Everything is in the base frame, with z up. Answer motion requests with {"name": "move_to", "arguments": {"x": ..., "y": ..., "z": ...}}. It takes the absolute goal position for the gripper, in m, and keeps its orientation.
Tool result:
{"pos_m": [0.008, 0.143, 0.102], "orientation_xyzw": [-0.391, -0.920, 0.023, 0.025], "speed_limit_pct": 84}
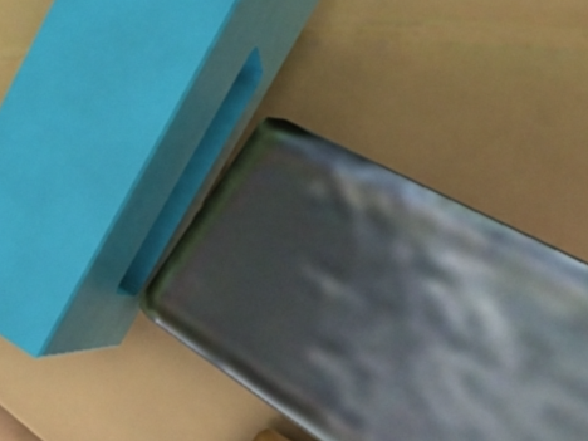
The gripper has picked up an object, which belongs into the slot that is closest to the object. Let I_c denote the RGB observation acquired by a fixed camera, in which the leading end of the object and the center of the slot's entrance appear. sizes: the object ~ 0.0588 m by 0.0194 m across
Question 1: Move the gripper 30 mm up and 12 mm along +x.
{"name": "move_to", "arguments": {"x": 0.020, "y": 0.143, "z": 0.132}}

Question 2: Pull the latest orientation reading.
[-0.391, -0.920, 0.023, 0.025]
